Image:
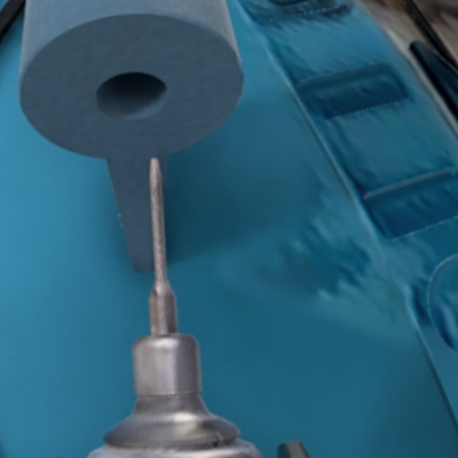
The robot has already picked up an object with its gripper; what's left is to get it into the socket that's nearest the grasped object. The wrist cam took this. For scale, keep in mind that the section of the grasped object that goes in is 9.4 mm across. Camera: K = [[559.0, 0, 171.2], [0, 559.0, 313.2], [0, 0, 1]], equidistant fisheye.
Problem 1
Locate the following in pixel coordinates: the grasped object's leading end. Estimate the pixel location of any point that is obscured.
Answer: (154, 157)

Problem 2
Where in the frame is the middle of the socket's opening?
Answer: (131, 97)

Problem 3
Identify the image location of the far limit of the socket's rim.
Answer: (134, 120)

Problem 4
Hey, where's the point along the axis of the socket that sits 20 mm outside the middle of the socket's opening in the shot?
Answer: (140, 197)

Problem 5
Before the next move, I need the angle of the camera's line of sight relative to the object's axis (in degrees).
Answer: 69 degrees

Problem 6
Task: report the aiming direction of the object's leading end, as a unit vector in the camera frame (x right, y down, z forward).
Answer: [-0.06, -0.99, 0.09]

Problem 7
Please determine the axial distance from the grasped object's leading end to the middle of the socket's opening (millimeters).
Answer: 15.3 mm

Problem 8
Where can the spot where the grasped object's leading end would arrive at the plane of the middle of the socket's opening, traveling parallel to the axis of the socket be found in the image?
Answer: (146, 83)

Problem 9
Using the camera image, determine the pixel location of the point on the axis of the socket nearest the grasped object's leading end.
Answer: (137, 171)

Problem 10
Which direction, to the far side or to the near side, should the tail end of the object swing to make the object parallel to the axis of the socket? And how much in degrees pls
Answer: Near side, 14 degrees

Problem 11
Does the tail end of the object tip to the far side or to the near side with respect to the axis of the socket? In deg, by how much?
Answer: Far side, 14 degrees

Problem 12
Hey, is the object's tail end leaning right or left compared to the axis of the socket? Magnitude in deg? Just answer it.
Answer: Left, 2 degrees

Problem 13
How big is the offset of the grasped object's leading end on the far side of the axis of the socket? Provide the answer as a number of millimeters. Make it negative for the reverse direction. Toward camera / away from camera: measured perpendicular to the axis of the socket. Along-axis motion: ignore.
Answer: -3.2

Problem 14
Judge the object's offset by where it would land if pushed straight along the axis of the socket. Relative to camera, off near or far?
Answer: Near
